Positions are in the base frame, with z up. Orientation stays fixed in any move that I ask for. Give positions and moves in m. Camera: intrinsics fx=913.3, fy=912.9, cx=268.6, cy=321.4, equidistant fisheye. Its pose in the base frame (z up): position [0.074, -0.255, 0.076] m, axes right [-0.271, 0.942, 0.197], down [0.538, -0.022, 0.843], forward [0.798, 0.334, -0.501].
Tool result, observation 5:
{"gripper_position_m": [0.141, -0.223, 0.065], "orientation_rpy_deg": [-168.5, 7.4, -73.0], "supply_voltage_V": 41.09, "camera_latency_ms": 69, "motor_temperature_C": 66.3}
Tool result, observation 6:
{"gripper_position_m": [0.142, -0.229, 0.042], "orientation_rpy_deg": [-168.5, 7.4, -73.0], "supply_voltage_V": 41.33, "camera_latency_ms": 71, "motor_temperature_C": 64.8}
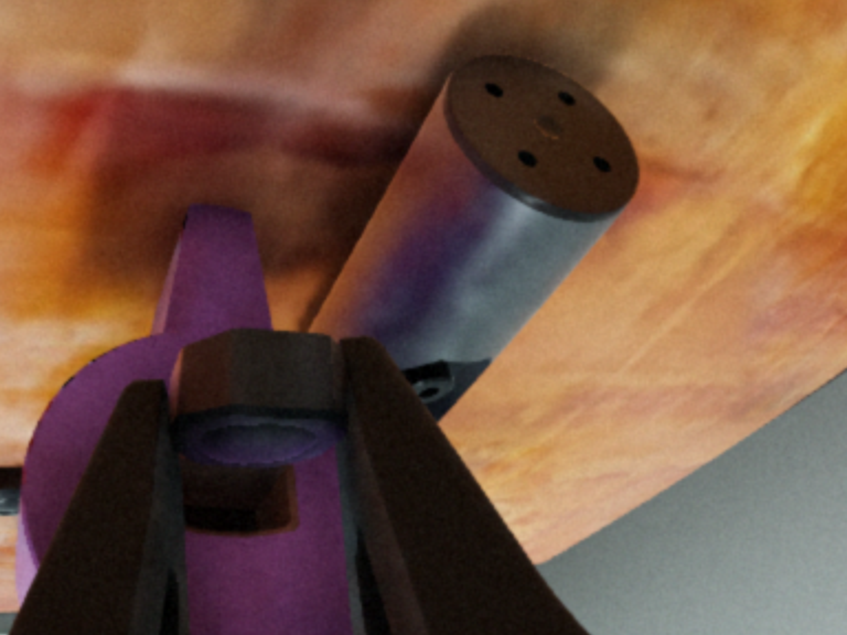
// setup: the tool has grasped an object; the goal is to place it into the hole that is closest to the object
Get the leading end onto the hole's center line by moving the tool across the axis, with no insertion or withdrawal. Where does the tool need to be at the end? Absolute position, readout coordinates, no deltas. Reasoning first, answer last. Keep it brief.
Now at [0.142, -0.229, 0.042]
Move by [0.000, 0.002, 0.001]
x: 0.142 + 0.000 = 0.142
y: -0.229 + 0.002 = -0.227
z: 0.042 + 0.001 = 0.043
=> [0.142, -0.227, 0.043]

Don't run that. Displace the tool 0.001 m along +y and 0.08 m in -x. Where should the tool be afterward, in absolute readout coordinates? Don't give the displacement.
[0.062, -0.228, 0.042]
